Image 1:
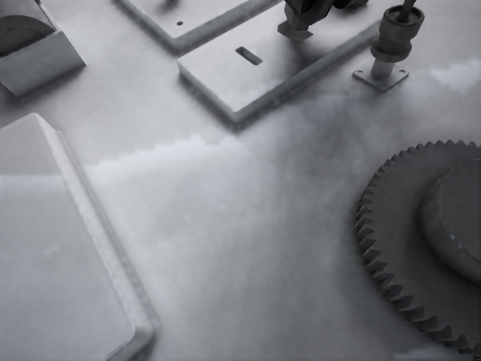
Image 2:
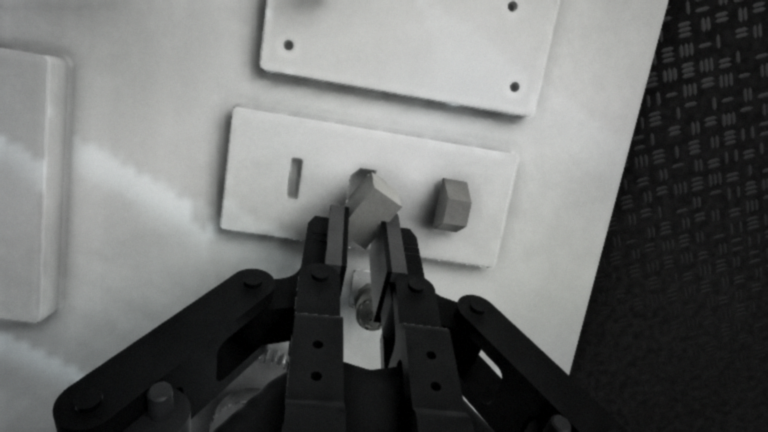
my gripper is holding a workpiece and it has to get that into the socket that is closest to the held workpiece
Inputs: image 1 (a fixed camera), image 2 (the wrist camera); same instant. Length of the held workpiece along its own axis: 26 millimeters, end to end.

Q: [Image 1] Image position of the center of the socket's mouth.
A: [292, 31]

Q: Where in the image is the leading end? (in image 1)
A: [295, 18]

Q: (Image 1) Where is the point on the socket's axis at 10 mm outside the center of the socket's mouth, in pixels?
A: [293, 9]

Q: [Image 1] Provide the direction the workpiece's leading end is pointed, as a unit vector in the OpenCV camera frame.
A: [-0.06, 0.38, 0.92]

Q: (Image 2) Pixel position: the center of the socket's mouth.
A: [360, 191]

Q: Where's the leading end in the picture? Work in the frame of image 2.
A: [366, 191]

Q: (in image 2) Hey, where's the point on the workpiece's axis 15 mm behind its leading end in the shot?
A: [368, 207]

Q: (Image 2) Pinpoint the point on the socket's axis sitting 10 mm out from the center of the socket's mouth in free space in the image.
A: [360, 195]

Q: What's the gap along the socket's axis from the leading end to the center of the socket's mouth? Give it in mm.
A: 5 mm

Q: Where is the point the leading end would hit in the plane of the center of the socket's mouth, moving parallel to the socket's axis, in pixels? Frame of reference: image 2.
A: [365, 189]

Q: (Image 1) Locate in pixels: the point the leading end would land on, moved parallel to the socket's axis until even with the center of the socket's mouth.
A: [294, 28]

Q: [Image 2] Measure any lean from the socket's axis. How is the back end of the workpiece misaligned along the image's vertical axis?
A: Tilted down

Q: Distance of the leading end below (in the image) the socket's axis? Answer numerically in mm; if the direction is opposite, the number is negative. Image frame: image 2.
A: 0
